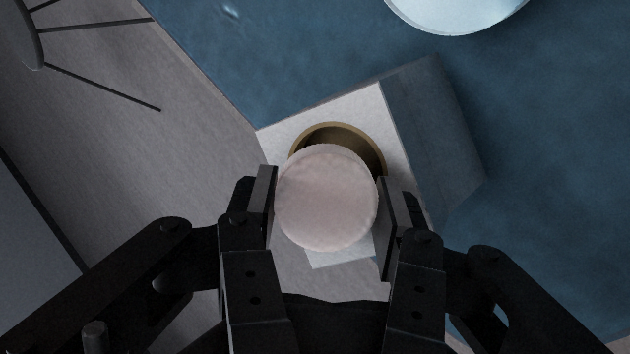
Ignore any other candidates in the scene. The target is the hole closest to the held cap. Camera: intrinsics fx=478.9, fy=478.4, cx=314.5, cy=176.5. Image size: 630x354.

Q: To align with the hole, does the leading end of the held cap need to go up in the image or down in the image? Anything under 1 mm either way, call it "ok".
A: up

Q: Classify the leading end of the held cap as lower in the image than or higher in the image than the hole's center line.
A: lower

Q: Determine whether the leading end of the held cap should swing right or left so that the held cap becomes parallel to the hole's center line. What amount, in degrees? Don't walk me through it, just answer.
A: 22.8° right

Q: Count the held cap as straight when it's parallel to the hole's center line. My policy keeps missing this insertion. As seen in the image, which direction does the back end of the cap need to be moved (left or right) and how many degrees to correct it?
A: Left, 22.8 degrees

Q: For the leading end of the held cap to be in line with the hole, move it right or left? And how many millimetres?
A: 1.1 mm right
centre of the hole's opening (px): [335, 174]
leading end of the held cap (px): [324, 190]
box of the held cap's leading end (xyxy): [276, 143, 373, 235]
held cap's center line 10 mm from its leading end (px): [325, 198]
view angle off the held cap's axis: 17.7°
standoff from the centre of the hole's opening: 9.2 mm
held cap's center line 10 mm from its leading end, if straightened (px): [315, 199]
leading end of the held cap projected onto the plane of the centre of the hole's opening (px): [332, 183]
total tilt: 22.9°
